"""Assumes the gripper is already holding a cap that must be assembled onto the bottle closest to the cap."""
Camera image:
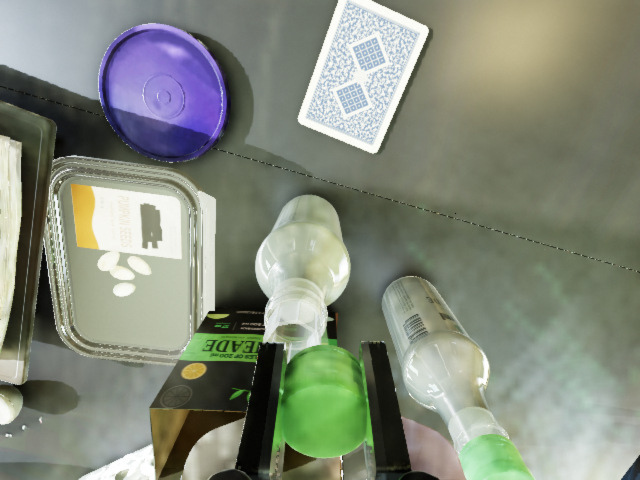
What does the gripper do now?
Move the cap 11.1 mm left and 2.5 mm to the near side. Then push it straight on.
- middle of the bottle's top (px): x=292, y=344
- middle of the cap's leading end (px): x=324, y=378
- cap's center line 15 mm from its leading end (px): x=324, y=416
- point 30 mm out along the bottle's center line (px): x=282, y=414
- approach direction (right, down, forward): [0.01, -0.31, 0.95]
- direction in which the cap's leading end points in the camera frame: [0.01, -0.31, 0.95]
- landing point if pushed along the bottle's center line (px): x=323, y=352
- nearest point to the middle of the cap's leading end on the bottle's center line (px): x=288, y=369
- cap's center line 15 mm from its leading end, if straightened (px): x=324, y=416
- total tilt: 0 degrees
